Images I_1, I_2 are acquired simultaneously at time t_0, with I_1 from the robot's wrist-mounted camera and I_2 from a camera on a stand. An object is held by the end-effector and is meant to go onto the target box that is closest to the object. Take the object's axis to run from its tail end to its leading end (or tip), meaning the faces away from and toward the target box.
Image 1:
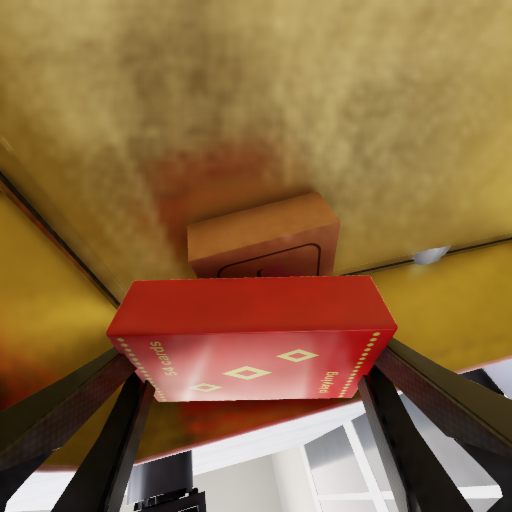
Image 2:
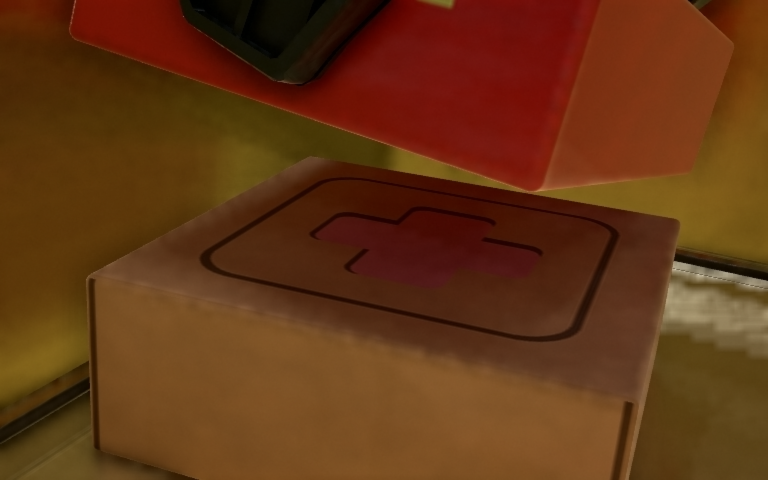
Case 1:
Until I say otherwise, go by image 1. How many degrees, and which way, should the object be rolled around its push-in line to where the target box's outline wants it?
8° counterclockwise.
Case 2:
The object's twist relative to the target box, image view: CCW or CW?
CW
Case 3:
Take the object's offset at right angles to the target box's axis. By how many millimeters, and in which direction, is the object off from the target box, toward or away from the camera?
2 mm away from the camera
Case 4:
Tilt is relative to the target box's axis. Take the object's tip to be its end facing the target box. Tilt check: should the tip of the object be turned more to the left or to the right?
left
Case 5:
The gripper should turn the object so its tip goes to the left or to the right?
So the tip goes to the left.
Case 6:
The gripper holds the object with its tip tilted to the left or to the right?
The tip is tilted to the right.
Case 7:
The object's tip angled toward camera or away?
away
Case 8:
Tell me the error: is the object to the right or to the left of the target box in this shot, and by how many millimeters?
To the left, 13 millimeters
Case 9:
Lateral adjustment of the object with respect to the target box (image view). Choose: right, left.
Right
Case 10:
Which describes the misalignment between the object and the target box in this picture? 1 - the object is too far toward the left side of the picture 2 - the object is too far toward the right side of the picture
1
